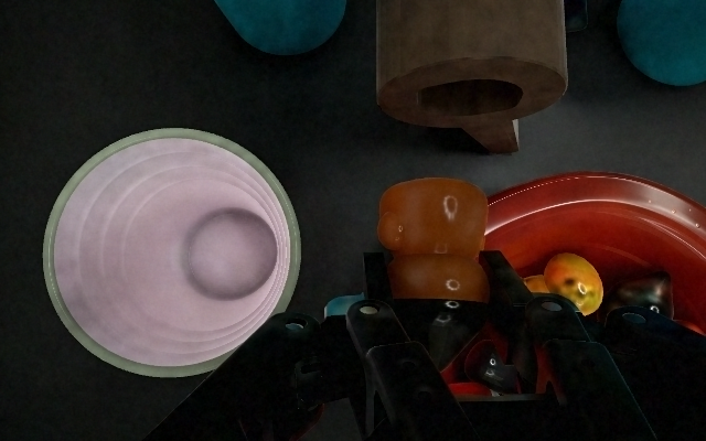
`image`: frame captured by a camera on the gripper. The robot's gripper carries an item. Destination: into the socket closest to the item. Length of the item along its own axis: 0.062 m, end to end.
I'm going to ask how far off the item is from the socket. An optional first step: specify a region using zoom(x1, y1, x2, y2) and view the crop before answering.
zoom(190, 31, 600, 441)
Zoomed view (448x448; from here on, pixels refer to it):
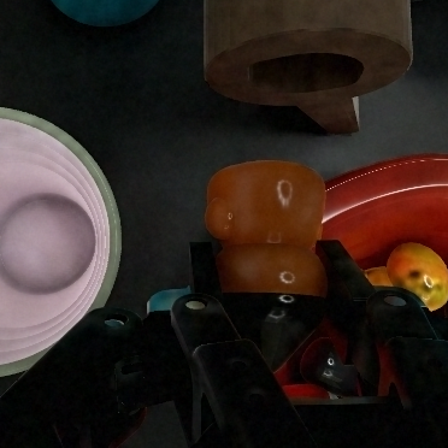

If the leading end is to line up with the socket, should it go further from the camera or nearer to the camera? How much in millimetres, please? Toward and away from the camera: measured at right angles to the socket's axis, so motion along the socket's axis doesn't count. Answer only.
further, 9.4 mm

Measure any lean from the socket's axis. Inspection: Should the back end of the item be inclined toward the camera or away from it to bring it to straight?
The back end should be inclined 7° away from the camera.

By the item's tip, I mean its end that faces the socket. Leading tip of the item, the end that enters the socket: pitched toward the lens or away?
Away

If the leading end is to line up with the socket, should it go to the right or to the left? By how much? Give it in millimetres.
right, 13.8 mm

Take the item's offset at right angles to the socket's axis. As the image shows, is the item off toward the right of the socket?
No

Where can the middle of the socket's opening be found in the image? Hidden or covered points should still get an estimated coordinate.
[304, 74]

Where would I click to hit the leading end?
[263, 171]

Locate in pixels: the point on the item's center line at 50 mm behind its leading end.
[266, 332]

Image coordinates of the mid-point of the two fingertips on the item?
[261, 268]

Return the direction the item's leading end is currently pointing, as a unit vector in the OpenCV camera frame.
[0.02, -0.97, 0.25]

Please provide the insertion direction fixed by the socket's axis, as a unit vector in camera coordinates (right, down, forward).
[0.01, -0.99, 0.13]

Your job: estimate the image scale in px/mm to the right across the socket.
3.0

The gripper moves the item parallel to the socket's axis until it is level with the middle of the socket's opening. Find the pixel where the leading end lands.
[261, 67]
